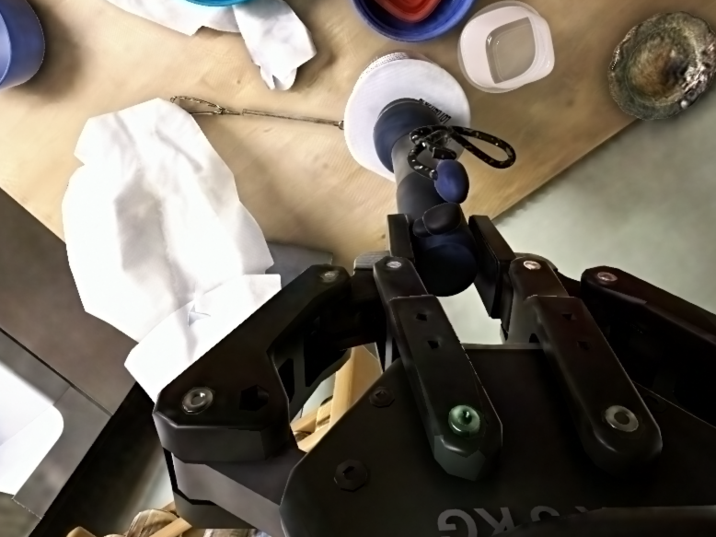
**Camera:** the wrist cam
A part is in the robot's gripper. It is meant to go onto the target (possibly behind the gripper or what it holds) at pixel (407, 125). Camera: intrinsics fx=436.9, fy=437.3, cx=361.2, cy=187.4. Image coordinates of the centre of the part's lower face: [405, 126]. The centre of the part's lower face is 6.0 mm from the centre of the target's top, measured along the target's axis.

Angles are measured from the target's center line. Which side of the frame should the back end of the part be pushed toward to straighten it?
Left
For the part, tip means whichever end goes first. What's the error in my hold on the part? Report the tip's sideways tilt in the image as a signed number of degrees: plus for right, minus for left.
-2°
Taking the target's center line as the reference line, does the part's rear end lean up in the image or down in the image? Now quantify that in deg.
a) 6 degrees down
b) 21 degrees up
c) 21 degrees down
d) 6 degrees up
a
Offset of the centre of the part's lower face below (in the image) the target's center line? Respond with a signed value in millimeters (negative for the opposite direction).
-0.6
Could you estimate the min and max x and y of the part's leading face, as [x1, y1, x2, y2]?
[375, 97, 434, 154]
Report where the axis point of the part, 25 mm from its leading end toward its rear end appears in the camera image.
[408, 139]
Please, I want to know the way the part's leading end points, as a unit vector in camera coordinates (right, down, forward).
[0.00, -0.45, 0.89]
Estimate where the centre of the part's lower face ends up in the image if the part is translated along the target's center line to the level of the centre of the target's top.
[404, 124]
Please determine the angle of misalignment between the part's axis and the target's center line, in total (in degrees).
6
